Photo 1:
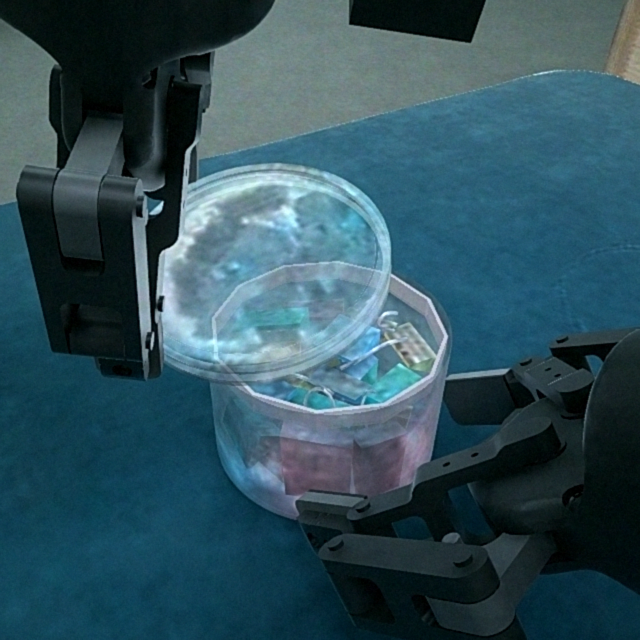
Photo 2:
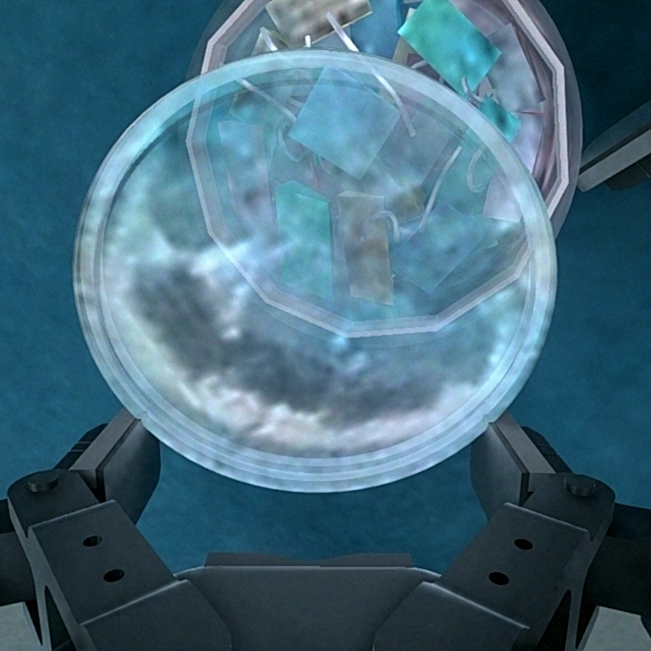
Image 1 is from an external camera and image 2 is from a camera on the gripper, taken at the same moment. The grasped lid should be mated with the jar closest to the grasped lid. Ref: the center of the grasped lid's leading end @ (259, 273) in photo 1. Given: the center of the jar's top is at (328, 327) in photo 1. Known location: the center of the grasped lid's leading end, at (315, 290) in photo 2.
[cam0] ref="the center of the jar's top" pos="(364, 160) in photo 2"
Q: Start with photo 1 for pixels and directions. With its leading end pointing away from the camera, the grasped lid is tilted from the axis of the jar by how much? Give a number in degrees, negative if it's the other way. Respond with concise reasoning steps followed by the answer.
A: Leading end at (259, 273)
10 mm back along its center line: (255, 256)
If it were straight, that would be at (258, 252)
The difference has a component of 3.4 px towards the camera
At about 1.48 px/mm, that's 3.4 / 1.48 = 2.3 mm
Its back end leans asin(2.3 / 10) = 13° that way, so its leading end points away from the camera
Answer: 13
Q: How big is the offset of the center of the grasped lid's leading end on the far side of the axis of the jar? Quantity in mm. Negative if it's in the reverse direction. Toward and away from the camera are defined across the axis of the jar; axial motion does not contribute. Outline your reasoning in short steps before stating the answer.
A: Leading end at (259, 273), jar at (328, 327)
Gap along the axis ≈ 19.9 mm
Pushed straight on, it lands at (261, 314)
Its miss has a component of 13.1 px away from the camera
Scale that way ≈ 1.57 px/mm
Offset = 13.1 / 1.57 = 8.3 mm
Answer: 8.3
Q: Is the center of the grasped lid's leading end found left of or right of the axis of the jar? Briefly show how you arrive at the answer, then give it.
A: Leading end at (259, 273), jar at (328, 327)
Gap along the axis ≈ 19.9 mm
Pushed straight on, it lands at (261, 314)
Its miss has a component of 67.4 px left
Scale that way ≈ 2.5 px/mm
Offset = 67.4 / 2.5 = 27.0 mm
Answer: Left
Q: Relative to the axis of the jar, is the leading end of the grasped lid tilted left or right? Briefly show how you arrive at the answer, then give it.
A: Leading end at (259, 273)
10 mm back along its center line: (255, 256)
If it were straight, that would be at (258, 252)
The difference has a component of 3.2 px left
At about 2.67 px/mm, that's 3.2 / 2.67 = 1.2 mm
Its back end leans asin(1.2 / 10) = 7° that way, so its leading end points right
Answer: Right
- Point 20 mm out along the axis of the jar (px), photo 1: (330, 286)
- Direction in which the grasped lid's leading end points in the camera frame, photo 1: [0.10, 0.61, 0.79]
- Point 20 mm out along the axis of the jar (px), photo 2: (347, 169)
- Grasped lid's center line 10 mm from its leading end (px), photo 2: (314, 309)
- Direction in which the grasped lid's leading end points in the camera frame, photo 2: [0.01, -0.47, 0.88]
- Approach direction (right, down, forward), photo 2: [0.25, -0.36, 0.90]
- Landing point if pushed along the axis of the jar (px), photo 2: (335, 267)
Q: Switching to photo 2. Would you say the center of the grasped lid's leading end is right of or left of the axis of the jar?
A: Left
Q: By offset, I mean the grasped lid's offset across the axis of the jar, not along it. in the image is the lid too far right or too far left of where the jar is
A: too far left
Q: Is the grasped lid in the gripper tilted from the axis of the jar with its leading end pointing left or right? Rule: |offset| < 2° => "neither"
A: Left
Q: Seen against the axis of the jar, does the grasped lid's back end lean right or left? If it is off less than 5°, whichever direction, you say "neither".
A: Right
